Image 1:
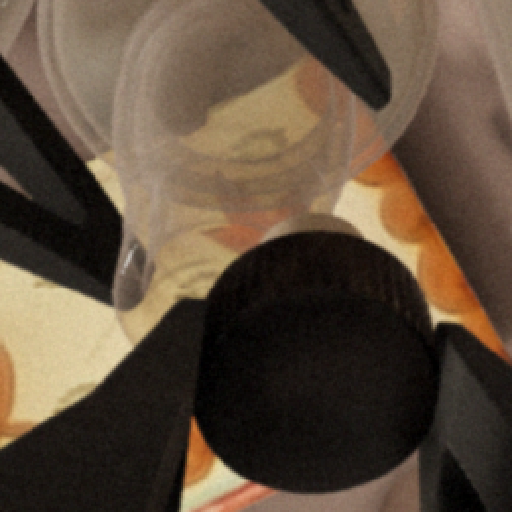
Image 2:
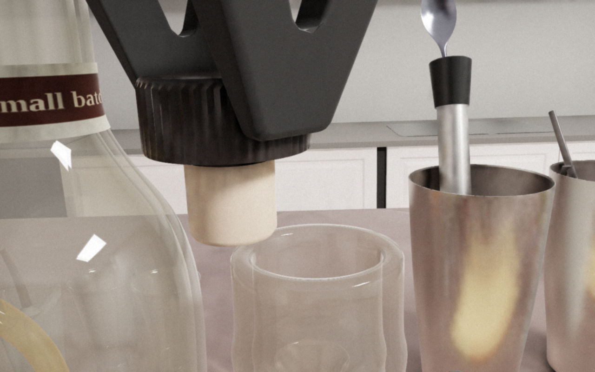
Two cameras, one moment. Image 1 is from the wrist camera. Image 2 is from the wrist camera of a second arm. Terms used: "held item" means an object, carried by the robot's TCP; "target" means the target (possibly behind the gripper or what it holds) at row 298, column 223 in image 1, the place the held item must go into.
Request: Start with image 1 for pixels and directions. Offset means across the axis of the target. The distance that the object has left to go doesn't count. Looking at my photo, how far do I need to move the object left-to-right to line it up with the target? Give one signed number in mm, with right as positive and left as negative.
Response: -12 mm
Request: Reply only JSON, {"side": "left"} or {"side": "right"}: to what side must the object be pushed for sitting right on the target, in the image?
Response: {"side": "left"}
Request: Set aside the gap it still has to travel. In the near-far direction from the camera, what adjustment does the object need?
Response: Move it farther from the camera.
